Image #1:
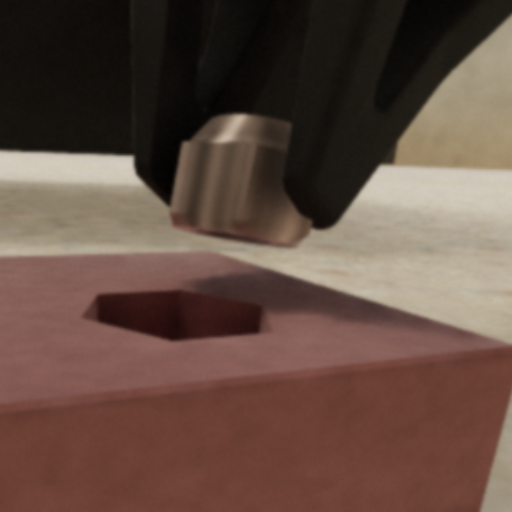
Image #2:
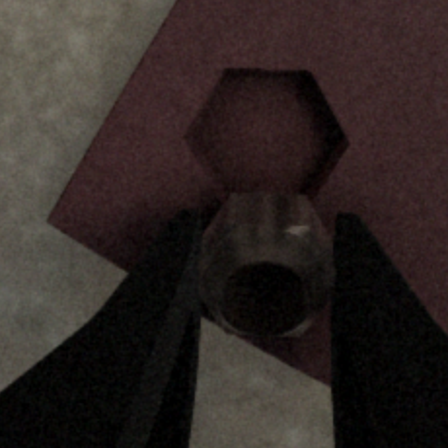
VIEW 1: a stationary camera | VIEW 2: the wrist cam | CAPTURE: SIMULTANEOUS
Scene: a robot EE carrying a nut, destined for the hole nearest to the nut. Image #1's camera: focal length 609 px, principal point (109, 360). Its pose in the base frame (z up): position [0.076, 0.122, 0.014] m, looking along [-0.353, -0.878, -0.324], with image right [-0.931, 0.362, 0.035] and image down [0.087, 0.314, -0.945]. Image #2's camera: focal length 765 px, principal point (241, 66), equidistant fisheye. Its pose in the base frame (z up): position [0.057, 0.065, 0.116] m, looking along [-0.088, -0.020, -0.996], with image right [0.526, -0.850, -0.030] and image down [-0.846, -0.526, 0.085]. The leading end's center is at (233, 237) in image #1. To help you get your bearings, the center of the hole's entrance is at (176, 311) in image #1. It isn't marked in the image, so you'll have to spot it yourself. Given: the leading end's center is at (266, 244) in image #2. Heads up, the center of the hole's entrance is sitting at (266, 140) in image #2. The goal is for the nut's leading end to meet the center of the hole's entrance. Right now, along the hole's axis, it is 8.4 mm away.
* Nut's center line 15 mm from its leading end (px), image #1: (255, 131)
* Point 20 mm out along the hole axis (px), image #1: (188, 151)
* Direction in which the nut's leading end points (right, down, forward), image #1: [-0.17, 0.97, 0.17]
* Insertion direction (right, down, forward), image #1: [-0.03, 0.95, 0.32]
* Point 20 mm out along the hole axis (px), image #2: (267, 167)
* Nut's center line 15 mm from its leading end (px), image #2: (265, 298)
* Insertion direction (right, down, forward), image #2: [0.03, -0.09, 1.00]
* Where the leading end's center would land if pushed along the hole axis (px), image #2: (266, 228)
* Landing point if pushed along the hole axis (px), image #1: (227, 293)
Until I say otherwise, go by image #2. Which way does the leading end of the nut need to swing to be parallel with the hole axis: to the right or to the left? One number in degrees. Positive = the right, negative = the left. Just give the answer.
-1
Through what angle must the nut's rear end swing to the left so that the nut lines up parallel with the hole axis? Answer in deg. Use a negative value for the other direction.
-1
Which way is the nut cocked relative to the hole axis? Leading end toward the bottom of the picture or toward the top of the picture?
Up
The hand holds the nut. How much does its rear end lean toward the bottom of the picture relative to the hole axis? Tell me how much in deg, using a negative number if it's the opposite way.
12
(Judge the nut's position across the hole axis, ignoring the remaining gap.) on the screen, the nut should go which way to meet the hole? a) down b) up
b
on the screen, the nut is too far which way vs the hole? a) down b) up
a
